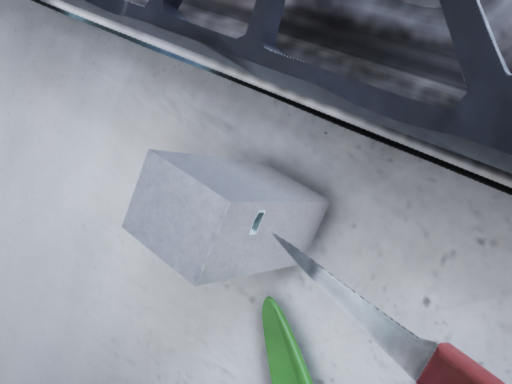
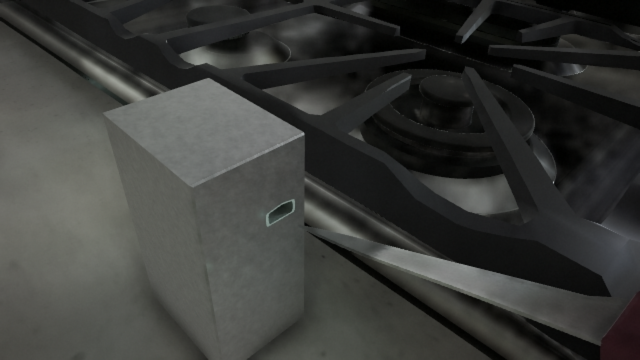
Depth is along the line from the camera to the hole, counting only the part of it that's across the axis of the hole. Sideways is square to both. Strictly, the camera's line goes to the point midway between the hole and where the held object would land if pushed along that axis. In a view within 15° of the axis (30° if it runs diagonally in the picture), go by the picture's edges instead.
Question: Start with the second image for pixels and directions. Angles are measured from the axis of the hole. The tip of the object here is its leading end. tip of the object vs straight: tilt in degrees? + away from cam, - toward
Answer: +16°
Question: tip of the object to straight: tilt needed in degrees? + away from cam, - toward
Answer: -16°
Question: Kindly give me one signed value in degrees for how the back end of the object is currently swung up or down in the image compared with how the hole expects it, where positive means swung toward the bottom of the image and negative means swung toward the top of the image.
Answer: -13°
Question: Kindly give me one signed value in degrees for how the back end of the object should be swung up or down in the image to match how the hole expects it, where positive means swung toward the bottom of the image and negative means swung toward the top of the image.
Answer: +13°
